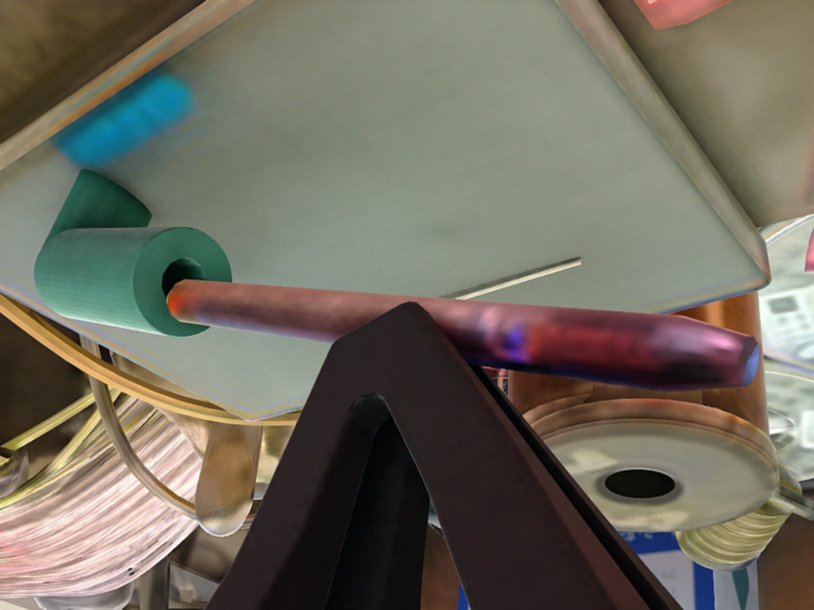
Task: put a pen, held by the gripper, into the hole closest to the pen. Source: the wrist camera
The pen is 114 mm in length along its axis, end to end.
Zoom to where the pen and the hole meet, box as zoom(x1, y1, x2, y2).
zoom(80, 220, 280, 420)
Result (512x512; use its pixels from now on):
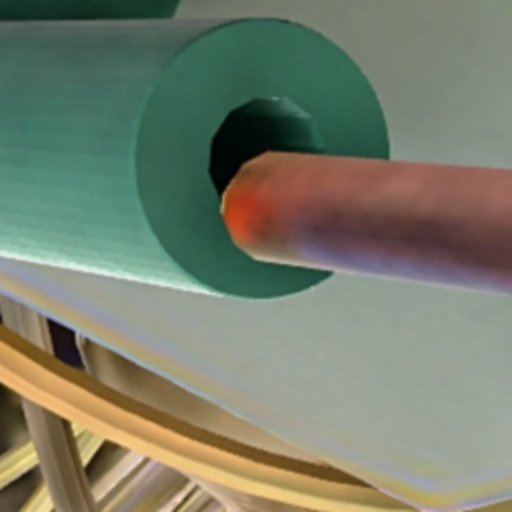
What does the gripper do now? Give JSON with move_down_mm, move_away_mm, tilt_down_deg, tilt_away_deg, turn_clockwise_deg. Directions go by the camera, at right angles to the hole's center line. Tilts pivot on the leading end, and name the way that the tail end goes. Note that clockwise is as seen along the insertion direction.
{"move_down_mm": -3.6, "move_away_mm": 3.1, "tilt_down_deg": 0, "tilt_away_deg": -1, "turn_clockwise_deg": 0}
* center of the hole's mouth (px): x=268, y=160
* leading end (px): x=252, y=204
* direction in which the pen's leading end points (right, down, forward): [-0.70, -0.06, 0.71]
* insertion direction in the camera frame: [-0.69, -0.06, 0.72]
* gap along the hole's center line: 4.1 mm
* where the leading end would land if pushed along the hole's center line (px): x=227, y=201
